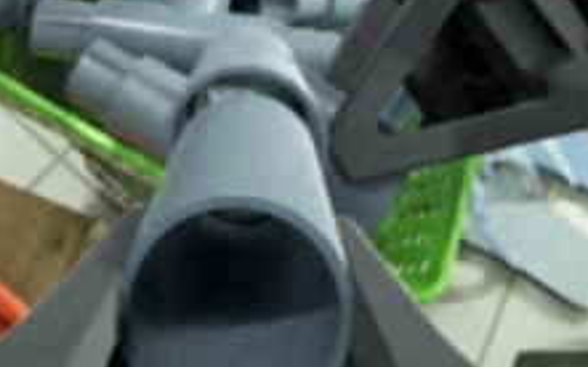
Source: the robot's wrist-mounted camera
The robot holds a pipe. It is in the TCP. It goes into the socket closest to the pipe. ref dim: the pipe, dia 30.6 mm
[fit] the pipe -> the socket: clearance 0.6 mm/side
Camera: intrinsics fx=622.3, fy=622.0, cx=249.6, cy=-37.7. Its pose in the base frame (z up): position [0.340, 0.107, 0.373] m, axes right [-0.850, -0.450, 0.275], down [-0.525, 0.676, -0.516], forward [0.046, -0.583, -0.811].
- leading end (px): (245, 163)
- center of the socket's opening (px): (245, 147)
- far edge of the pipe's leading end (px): (243, 234)
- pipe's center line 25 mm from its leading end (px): (241, 211)
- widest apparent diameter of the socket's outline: 145 px
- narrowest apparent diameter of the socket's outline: 142 px
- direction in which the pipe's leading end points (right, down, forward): [0.02, -0.01, 1.00]
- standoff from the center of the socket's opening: 7 mm
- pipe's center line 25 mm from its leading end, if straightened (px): (244, 208)
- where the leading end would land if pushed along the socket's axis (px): (245, 154)
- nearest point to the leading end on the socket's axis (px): (245, 156)
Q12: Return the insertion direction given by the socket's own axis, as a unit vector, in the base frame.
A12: [0.04, -0.58, -0.82]
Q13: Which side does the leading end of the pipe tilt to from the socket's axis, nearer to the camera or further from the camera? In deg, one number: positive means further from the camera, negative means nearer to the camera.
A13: -1
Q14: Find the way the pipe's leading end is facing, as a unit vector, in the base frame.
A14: [0.04, -0.60, -0.80]
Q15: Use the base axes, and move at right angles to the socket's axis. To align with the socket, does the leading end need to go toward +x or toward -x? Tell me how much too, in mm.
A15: +x, 1 mm
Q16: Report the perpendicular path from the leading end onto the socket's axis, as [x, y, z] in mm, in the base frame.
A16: [0.9, -1.0, 0.8]
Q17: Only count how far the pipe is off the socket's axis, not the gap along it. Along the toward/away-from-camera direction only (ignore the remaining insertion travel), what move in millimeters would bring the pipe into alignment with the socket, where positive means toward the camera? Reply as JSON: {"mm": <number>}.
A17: {"mm": 2}
